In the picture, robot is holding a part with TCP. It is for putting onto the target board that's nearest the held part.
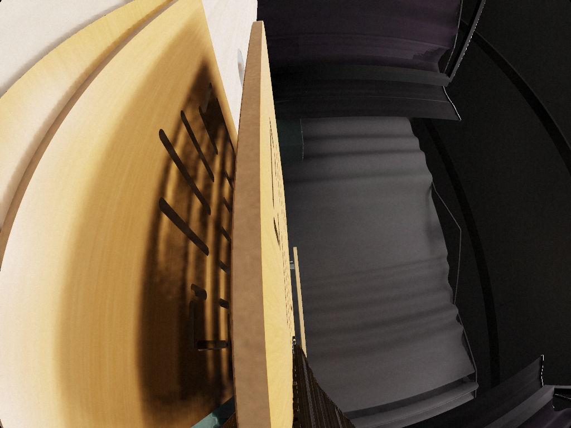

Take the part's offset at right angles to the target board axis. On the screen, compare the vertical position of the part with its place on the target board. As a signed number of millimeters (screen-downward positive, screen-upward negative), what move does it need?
-9.7 mm
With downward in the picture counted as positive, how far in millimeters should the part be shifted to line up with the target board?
-9.7 mm
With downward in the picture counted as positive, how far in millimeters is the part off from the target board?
+9.7 mm
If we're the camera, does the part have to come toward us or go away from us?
toward us
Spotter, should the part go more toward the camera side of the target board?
Yes
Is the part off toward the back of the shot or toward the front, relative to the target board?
Toward the back
